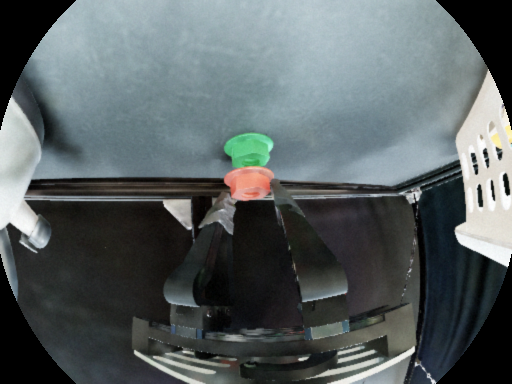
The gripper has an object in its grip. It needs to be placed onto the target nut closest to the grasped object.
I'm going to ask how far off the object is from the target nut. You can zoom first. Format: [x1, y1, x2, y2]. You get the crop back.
[220, 130, 320, 230]
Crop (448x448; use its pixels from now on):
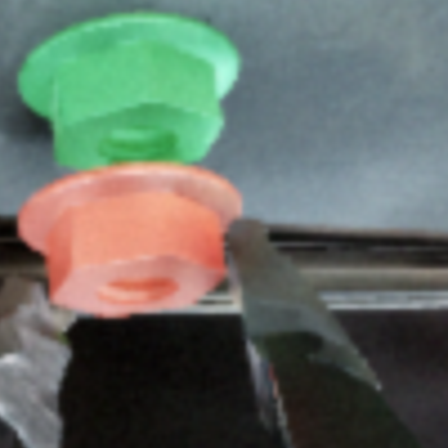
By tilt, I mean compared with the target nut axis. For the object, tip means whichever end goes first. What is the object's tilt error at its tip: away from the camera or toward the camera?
The tip is off by 4.6° away from the camera.
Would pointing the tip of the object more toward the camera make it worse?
No
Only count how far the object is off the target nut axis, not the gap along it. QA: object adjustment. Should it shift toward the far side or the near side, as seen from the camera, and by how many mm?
Near side, 6 mm
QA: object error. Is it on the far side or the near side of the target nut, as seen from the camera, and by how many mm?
Far side, 6 mm
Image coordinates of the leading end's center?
(129, 212)
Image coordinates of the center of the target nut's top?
(136, 145)
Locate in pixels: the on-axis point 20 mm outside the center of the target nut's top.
(151, 272)
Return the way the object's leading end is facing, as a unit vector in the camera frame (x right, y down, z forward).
[-0.11, -0.94, 0.33]
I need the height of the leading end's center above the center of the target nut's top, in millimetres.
8 mm
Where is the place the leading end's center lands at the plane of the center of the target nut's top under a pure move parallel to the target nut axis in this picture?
(124, 163)
